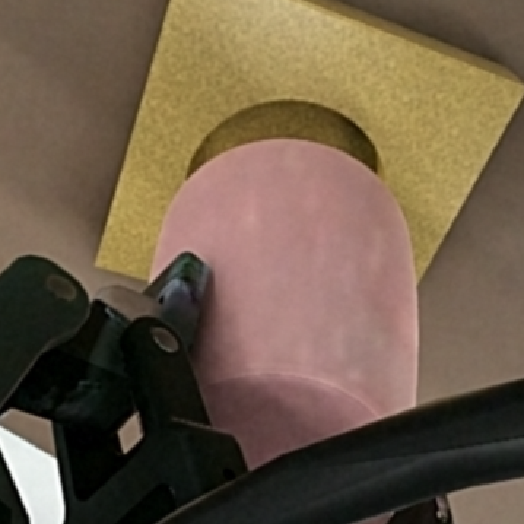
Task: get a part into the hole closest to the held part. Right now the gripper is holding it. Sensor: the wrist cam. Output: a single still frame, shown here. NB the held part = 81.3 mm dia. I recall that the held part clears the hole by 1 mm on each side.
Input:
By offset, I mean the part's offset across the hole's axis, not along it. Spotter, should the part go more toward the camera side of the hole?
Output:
No
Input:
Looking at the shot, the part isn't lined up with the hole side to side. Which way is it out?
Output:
Left
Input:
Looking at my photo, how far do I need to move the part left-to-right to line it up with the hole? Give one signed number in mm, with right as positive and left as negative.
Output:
+3.1 mm
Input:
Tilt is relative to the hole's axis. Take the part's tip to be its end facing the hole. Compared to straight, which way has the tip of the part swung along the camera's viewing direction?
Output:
Away from the camera
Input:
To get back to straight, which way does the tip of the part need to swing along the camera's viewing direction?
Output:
Toward the camera
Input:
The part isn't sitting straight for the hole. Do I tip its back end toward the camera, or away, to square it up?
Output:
Away
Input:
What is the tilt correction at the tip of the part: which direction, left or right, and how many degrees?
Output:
Left, 4°
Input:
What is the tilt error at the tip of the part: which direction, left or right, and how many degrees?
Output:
Right, 4°
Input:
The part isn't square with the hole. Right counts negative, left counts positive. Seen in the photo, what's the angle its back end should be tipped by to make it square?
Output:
-4°
